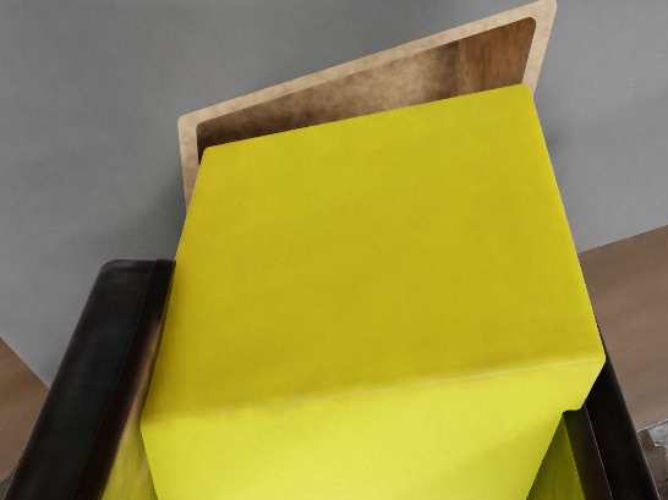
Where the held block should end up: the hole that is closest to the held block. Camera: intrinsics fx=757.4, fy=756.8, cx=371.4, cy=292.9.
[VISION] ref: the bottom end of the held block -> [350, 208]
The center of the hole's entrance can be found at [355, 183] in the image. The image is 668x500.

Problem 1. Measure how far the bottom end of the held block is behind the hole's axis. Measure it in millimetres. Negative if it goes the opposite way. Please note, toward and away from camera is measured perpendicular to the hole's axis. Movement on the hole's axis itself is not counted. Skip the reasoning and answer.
-1.9

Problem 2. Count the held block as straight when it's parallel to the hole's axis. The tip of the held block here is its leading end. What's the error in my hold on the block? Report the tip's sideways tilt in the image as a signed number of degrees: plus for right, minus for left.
12°

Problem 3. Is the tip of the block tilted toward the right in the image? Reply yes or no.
yes
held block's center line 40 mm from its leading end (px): [342, 483]
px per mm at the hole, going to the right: 7.3
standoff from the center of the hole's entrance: 6.8 mm
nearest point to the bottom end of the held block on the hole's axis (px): [365, 215]
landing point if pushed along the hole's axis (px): [341, 176]
